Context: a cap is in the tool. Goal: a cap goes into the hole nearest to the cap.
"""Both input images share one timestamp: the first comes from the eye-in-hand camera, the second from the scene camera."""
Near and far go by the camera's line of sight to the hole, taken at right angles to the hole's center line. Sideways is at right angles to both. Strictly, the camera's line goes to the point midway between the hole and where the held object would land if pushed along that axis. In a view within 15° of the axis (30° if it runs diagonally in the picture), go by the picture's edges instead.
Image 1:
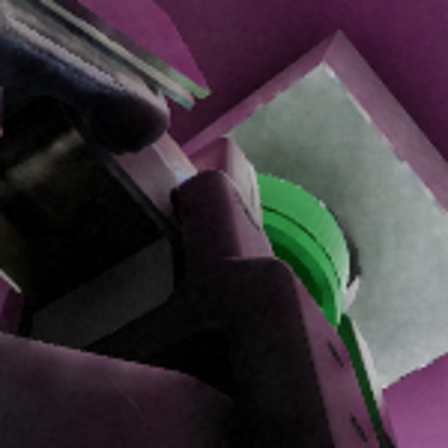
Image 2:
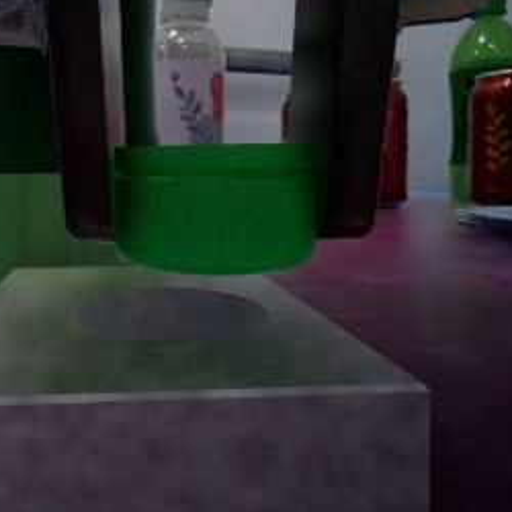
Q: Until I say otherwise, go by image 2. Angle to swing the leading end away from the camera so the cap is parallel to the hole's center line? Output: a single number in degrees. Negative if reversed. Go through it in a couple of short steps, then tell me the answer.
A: If it were straight, the cap would be seen about 80° from end-on
It's seen about 79° from end-on
Its tail end leans 80 - 79 = 1° nearer to the camera, so its leading end points further from the camera
Final answer: -1
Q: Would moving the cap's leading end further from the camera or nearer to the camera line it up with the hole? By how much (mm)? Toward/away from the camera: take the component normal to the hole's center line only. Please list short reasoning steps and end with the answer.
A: Image 2: leading end at (211, 256), hole at (170, 309)
Image 1: leading end at (257, 252), hole at (270, 264)
Let g be the gap along the axis, d the offset away from image 2's camera, and s the offset to the right in image 2
s ≈ 6.2 mm
In image 2 it looks 7.7 mm out along the axis: 0.96 g + 0.27 d - 0.01 s = 7.7
In image 1 it looks -2.6 mm across the axis (right is positive): -0.63 d - 0.78 s = -2.6
Solving: g = 9.1 mm, d = -3.5 mm
Final answer: 3.5 mm further
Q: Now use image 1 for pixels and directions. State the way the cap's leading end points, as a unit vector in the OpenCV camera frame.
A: [0.24, -0.26, 0.93]
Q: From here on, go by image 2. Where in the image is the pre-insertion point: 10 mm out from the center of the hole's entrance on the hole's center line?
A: (170, 246)
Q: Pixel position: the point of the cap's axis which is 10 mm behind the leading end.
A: (211, 189)
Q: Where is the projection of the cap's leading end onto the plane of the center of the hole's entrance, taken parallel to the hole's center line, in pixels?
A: (211, 317)
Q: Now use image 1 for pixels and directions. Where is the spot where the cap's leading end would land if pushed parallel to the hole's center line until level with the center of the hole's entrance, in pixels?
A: (270, 226)
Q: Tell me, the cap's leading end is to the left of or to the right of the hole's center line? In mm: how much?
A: 2.7 mm left
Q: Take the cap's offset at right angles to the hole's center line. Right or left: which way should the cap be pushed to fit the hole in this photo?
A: It should be pushed to the right.
